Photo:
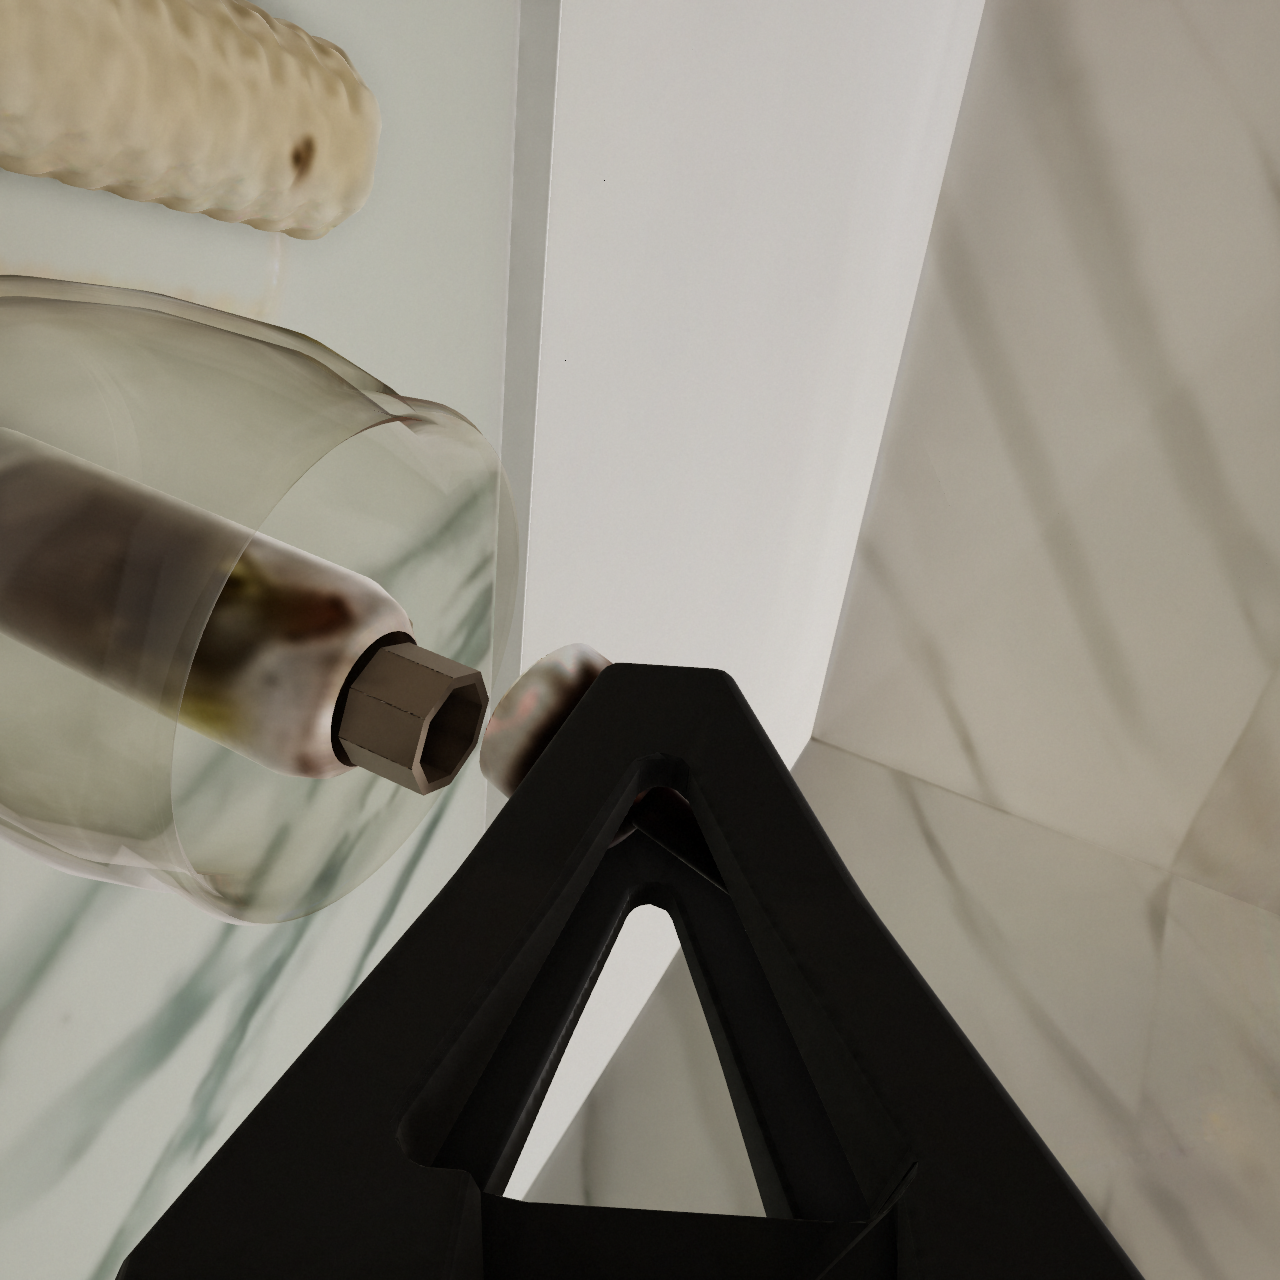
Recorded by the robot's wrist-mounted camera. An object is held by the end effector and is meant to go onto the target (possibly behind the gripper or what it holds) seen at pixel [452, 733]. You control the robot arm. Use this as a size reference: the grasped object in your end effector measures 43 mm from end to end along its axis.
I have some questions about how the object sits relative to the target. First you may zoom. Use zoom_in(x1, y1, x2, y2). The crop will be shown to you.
zoom_in(340, 500, 810, 970)
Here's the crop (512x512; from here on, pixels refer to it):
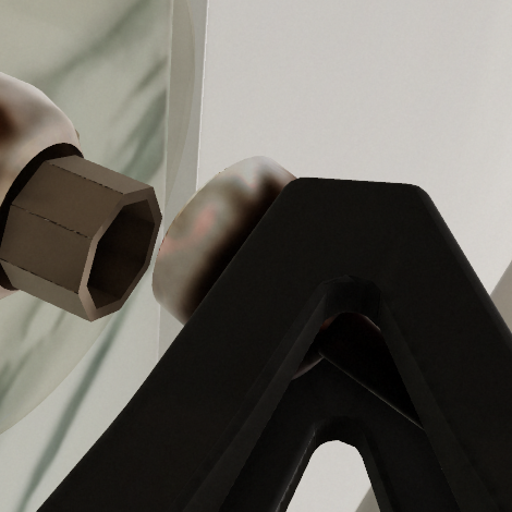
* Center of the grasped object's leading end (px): (212, 227)
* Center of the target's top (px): (122, 254)
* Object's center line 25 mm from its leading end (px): (380, 364)
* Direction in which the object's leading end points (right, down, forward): [-0.73, -0.54, 0.42]
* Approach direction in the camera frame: [-0.89, -0.33, 0.31]
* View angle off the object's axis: 63°
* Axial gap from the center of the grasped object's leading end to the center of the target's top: 6.1 mm
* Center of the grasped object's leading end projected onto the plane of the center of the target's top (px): (166, 208)

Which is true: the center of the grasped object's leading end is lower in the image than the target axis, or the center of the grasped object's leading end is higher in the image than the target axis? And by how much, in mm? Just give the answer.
Higher, 6.4 mm

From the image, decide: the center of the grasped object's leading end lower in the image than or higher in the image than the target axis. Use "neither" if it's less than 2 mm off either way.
Higher

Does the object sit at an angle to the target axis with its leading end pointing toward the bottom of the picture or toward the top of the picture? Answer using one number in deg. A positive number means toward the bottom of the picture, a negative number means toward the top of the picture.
-15

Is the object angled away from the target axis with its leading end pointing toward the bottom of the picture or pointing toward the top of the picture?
Up

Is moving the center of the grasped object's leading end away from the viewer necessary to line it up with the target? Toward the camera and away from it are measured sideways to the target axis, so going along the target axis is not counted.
No

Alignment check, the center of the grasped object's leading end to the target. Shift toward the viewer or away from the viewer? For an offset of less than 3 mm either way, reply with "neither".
Toward

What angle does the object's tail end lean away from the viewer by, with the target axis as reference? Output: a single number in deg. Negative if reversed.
-5

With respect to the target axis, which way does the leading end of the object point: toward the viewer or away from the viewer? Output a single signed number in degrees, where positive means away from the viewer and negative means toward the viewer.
+5
